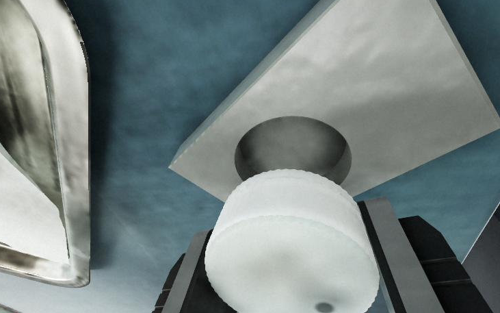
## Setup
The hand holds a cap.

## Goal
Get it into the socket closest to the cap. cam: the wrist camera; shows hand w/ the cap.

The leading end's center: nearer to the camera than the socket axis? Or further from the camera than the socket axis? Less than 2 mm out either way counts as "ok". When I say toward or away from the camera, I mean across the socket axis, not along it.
further
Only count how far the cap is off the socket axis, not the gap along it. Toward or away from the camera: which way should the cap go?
Toward the camera
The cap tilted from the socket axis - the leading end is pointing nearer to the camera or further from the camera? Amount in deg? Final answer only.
14° further
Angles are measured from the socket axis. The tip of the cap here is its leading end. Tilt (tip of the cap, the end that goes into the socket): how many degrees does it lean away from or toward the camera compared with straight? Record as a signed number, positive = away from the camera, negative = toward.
14°
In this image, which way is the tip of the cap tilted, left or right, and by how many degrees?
Right, 3 degrees
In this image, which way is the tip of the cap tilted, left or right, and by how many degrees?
Right, 3 degrees
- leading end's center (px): (290, 227)
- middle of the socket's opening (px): (291, 165)
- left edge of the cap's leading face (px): (223, 222)
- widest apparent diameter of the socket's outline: 117 px
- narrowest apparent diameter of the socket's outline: 85 px
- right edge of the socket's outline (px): (351, 165)
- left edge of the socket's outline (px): (234, 165)
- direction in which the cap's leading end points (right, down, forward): [0.16, -0.44, 0.88]
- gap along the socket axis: 23.3 mm
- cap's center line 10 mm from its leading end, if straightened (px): (290, 261)
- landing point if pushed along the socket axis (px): (290, 171)
